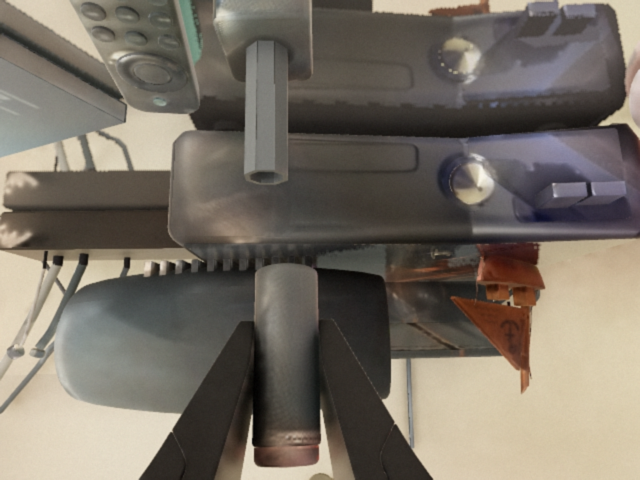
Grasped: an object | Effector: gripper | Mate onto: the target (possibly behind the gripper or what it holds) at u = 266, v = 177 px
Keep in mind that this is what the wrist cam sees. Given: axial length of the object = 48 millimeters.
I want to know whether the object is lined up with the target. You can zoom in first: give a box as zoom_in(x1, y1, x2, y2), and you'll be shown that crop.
zoom_in(110, 140, 450, 480)
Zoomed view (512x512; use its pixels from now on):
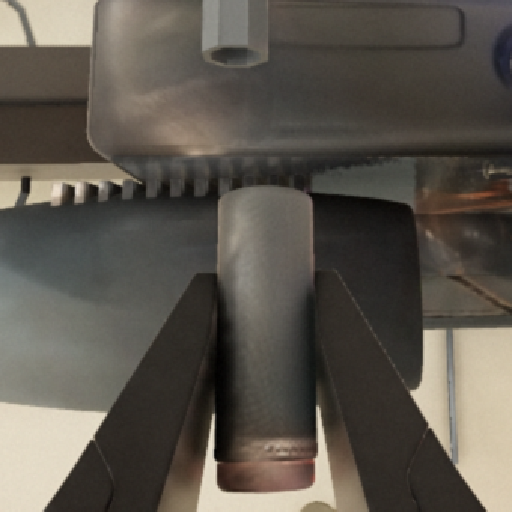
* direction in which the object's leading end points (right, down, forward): [-0.03, -0.91, 0.42]
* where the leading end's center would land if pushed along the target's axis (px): [265, 61]
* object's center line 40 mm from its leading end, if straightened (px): [266, 434]
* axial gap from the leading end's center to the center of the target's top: 27.4 mm
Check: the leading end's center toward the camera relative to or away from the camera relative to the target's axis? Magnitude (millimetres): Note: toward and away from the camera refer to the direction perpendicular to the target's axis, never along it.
away, 2.5 mm
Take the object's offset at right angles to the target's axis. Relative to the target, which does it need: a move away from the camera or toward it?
toward
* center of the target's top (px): [235, 56]
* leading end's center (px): [265, 202]
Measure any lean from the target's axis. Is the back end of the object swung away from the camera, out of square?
No
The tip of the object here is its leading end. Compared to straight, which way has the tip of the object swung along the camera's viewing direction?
Away from the camera
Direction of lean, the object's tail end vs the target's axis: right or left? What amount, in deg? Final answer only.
0 degrees
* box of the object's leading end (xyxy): [219, 185, 311, 217]
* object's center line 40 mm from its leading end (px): [266, 438]
